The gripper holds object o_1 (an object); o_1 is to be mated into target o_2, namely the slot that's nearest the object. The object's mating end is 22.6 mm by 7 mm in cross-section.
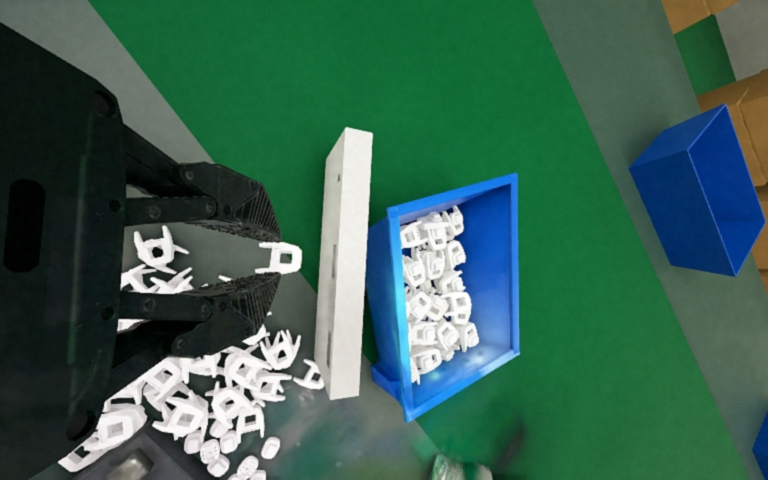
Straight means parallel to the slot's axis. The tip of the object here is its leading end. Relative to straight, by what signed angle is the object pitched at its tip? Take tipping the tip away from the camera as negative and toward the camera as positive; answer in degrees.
+13°
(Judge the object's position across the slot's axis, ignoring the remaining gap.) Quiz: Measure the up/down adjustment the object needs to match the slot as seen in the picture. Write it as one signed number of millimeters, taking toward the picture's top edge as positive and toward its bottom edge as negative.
-1.5 mm
